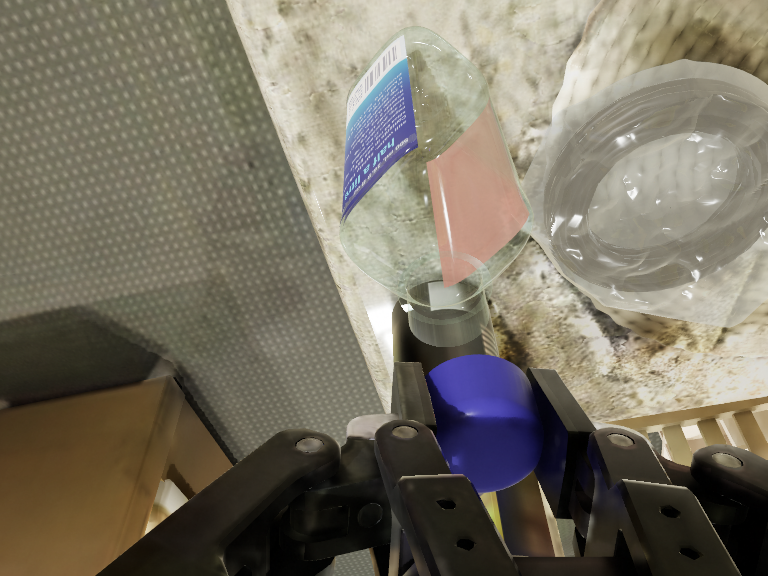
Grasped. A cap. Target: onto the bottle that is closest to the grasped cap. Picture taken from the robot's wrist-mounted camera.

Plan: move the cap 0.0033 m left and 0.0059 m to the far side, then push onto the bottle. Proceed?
Not yet. Tilt the cap's back end 9° to the far side, pivoting on its leading end. Then make that move, and guide it straight on.
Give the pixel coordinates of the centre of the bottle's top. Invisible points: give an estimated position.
(448, 319)
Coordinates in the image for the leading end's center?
(472, 400)
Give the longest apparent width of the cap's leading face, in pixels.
119
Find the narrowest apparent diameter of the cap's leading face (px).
88
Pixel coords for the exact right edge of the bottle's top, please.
(489, 313)
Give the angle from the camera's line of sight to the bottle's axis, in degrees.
45
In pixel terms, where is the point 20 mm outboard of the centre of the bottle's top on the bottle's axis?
(455, 367)
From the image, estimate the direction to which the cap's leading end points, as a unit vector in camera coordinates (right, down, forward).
[-0.01, -0.53, 0.85]
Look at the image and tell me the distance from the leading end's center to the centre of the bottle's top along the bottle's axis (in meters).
0.0374
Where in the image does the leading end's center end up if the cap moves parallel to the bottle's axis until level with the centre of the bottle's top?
(457, 304)
